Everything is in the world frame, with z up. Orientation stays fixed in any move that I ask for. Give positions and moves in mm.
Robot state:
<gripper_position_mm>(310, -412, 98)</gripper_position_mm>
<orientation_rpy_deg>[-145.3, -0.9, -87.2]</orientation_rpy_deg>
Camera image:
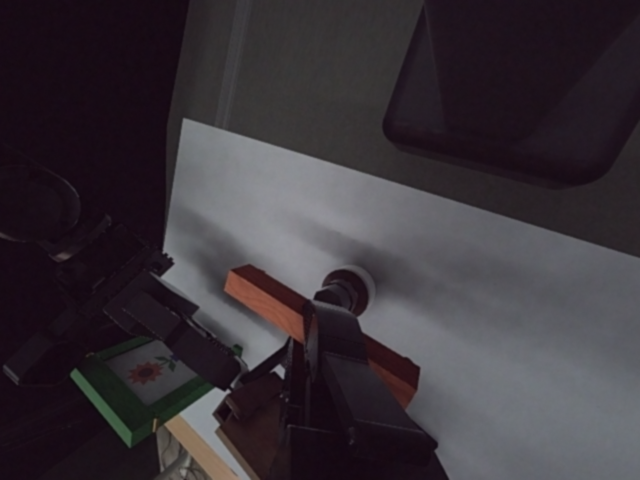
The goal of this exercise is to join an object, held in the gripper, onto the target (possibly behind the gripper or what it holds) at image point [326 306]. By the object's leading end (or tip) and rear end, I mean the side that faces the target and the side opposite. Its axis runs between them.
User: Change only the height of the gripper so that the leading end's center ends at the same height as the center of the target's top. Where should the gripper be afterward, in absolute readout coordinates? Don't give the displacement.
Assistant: (310, -412, 92)
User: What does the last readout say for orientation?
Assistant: [-145.3, -0.9, -87.2]
